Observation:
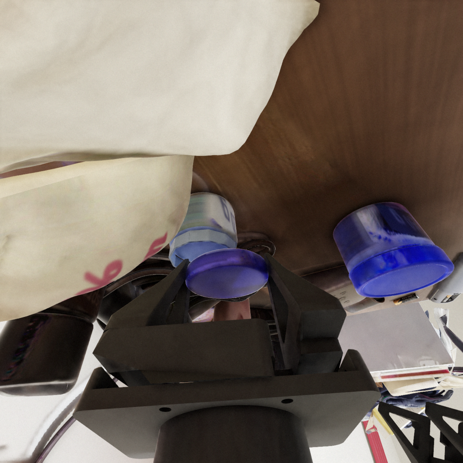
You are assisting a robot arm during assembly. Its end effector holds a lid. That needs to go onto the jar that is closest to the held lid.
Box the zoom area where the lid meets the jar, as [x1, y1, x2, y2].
[120, 170, 330, 380]
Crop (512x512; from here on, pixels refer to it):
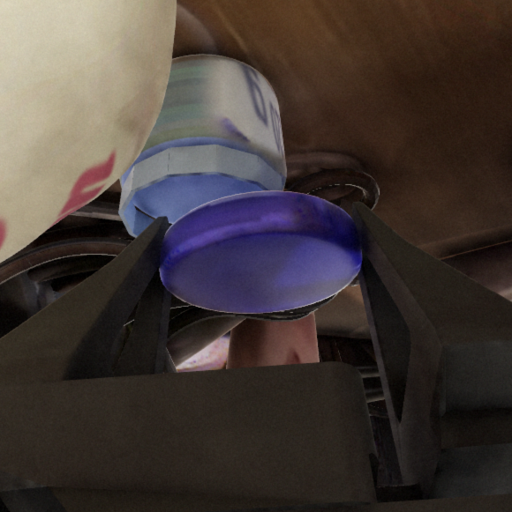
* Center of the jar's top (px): x=203, y=218
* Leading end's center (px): x=261, y=239
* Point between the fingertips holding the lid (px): x=261, y=223
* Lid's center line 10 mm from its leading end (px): x=263, y=268
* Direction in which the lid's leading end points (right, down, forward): [-0.06, -0.78, 0.62]
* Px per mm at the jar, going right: 3.1
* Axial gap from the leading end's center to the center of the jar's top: 10.6 mm
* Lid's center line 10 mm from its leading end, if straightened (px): x=263, y=269
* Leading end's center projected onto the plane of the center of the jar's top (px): x=260, y=209
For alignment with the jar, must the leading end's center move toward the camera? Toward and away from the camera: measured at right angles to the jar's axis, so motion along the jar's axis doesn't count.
No
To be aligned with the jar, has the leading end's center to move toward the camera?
No
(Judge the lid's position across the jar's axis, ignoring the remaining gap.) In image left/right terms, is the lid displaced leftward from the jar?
No
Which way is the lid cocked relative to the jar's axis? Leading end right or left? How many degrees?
0°
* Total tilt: 0°
